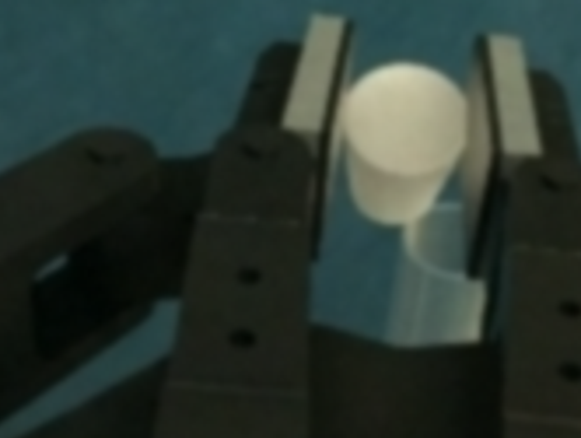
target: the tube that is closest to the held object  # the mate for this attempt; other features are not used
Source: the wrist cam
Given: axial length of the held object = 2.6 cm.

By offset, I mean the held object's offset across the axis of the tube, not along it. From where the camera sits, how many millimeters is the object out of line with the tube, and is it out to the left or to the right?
13 mm, to the left
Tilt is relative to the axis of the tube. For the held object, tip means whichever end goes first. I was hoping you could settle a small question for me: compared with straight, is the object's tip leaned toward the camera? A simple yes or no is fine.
No
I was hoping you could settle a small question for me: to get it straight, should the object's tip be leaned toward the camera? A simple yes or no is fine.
Yes
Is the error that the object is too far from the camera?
No
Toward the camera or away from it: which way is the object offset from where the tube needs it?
Toward
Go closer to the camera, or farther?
Farther.
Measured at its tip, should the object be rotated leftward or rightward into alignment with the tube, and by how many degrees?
Rightward, 2.3°
